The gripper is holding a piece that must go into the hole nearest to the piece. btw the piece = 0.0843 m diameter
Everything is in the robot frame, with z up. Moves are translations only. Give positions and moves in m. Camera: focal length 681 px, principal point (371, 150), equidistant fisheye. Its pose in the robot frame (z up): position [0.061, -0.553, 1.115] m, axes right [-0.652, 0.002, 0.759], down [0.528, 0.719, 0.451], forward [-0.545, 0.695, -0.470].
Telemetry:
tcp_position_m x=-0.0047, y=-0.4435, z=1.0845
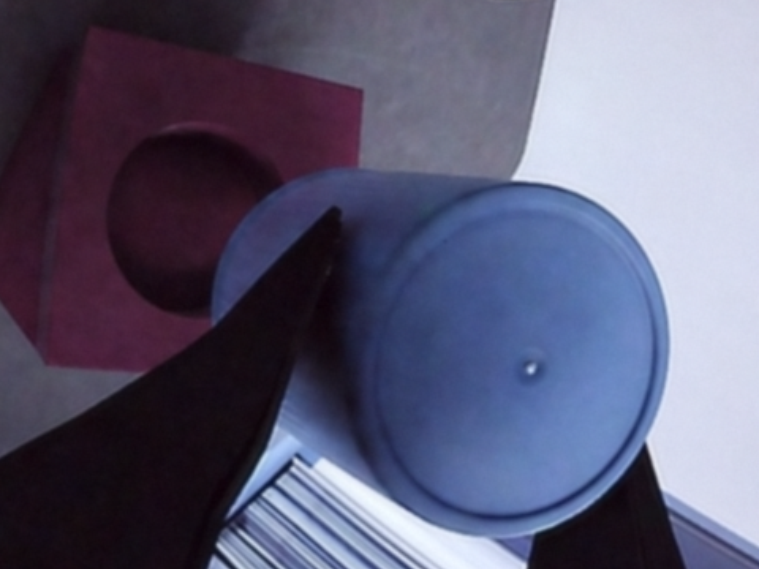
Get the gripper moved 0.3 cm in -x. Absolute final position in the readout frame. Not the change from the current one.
x=-0.0077, y=-0.4435, z=1.0845
